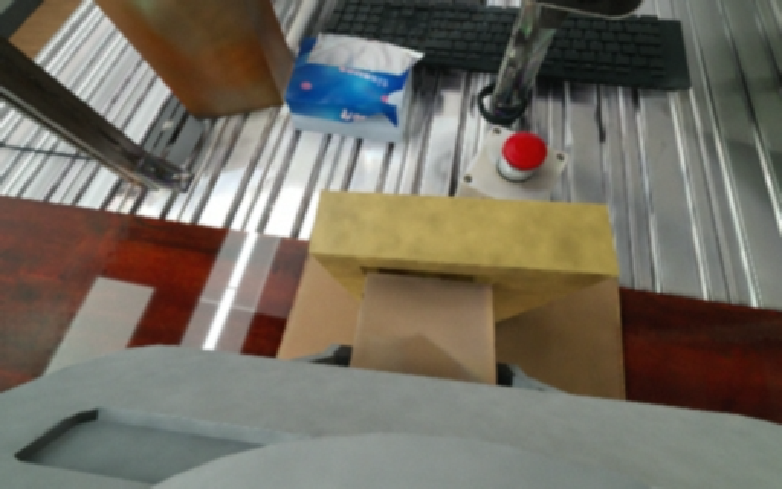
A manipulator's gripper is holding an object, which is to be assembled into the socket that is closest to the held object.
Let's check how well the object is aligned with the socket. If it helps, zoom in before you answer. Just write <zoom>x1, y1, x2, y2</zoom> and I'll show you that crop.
<zoom>280, 130, 560, 410</zoom>
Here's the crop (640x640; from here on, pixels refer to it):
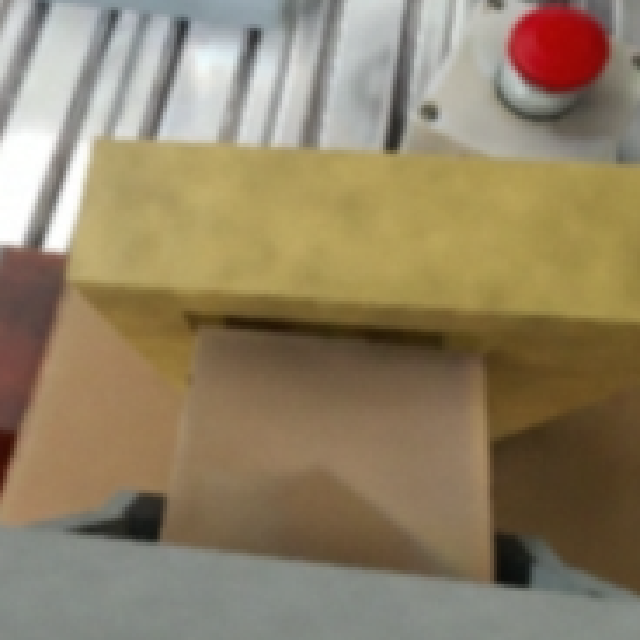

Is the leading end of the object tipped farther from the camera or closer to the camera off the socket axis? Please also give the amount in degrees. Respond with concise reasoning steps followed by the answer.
If it were straight, the object would be seen about 79° from end-on
It's seen about 71° from end-on
Its back end leans 79 - 71 = 8° closer to the camera, so its leading end points farther from the camera
So: Farther, 8°

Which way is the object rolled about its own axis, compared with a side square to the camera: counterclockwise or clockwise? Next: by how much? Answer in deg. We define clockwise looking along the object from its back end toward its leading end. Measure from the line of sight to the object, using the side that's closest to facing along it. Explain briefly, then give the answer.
Across its leading end, its midline runs from (213, 371) to (456, 397)
Square to the camera, that would run from (213, 372) to (456, 396)
So it's rolled about 1° clockwise
So: Clockwise, 1°

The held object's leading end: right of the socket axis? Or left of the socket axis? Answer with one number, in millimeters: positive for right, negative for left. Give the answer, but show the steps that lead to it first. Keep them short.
Leading end at (332, 384), socket at (332, 359)
Gap along the axis ≈ 4.7 mm
Pushed straight in, it lands at (333, 364)
Its miss has a component of 1.4 px right
Scale that way ≈ 4.2 px/mm
Offset = 1.4 / 4.2 = 0.3 mm
So: 0.3

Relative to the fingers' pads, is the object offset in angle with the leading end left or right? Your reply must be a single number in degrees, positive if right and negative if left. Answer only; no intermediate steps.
1

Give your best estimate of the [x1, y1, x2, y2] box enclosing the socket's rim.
[181, 311, 504, 393]

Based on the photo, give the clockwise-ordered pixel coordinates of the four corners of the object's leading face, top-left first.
(197, 322), (488, 351), (433, 429), (224, 406)

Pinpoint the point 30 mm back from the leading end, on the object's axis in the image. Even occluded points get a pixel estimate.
(322, 515)

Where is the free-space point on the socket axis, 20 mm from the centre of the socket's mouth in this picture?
(327, 447)

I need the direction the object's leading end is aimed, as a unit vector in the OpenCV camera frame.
[0.13, -0.87, 0.47]

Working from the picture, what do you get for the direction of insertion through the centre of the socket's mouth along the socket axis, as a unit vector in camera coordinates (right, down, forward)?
[0.10, -0.93, 0.35]

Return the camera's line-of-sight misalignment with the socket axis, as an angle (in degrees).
77°

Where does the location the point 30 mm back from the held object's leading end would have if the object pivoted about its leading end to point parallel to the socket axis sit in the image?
(324, 516)
